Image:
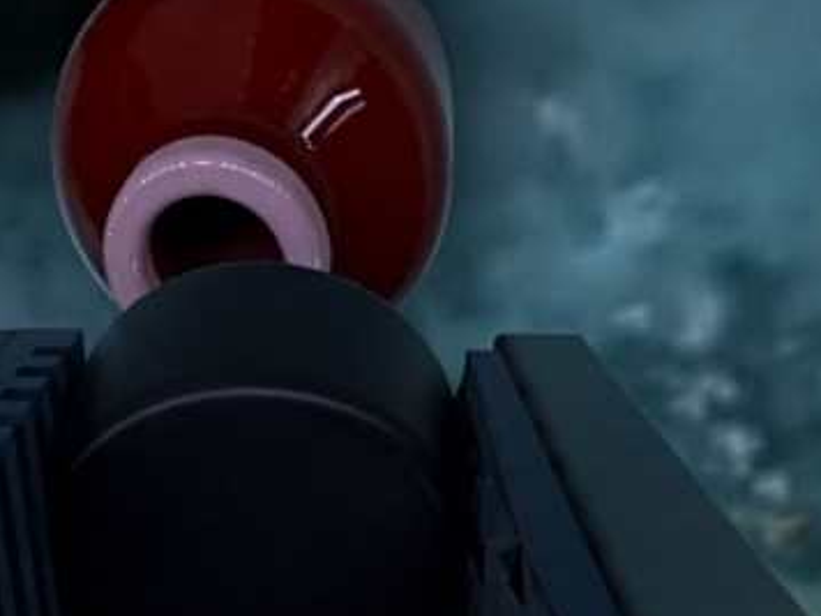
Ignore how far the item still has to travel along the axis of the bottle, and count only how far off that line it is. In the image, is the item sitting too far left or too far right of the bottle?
Right
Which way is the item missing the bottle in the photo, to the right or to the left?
It's missing it to the right.
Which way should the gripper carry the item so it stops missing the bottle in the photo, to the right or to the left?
It should carry it to the left.
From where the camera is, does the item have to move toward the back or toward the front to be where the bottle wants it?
back
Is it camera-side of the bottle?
Yes.
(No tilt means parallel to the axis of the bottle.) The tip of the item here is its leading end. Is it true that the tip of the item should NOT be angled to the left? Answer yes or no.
yes
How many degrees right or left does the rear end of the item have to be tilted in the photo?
5° left.
